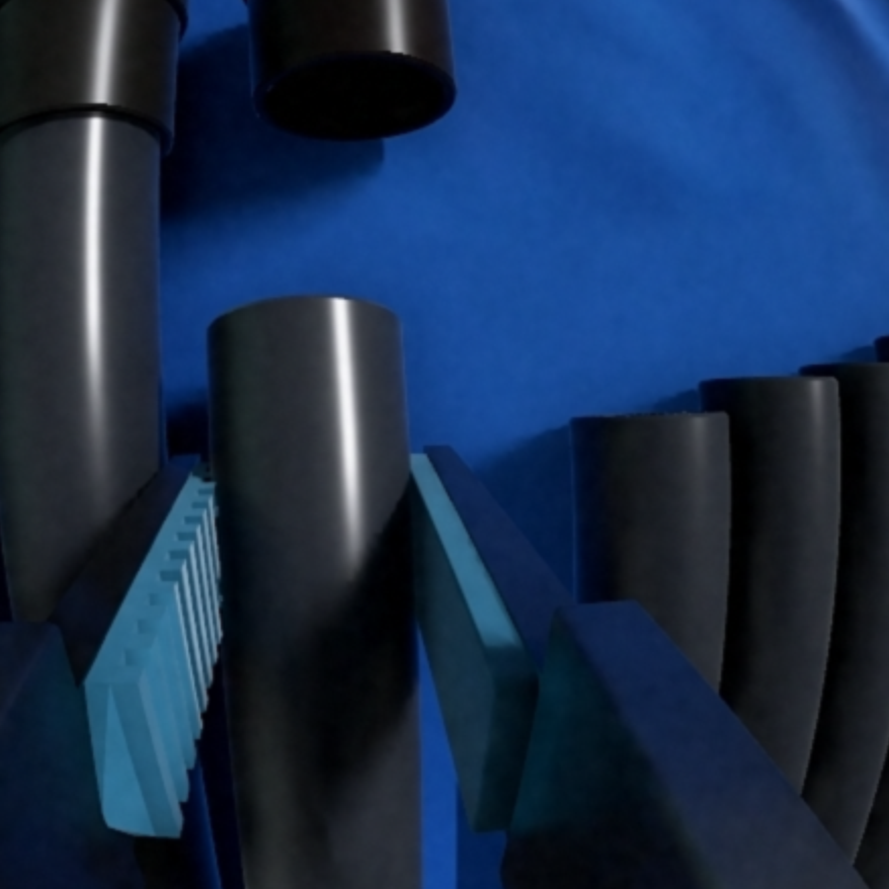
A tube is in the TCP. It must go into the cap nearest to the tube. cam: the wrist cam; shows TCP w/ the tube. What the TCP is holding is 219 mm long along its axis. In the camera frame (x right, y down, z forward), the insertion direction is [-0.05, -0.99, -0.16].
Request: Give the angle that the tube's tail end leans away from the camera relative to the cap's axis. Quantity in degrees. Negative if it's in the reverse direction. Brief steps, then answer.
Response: If it were straight, the tube would be seen about 82° from end-on
It's seen about 73° from end-on
Its tail end leans 82 - 73 = 9° nearer to the camera, so its leading end points further from the camera
So: -9
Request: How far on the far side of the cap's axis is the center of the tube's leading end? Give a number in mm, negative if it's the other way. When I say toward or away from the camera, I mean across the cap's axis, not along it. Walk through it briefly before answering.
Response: Leading end at (303, 326), cap at (354, 102)
Gap along the axis ≈ 34.0 mm
Pushed straight in, it lands at (293, 94)
Its miss has a component of 11.1 px nearer to the camera
Scale that way ≈ 3.2 px/mm
Offset = 11.1 / 3.2 = 3.5 mm
So: -3.5
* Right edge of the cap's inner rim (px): (444, 101)
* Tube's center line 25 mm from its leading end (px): (313, 520)
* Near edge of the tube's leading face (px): (296, 293)
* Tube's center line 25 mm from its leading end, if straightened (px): (313, 517)
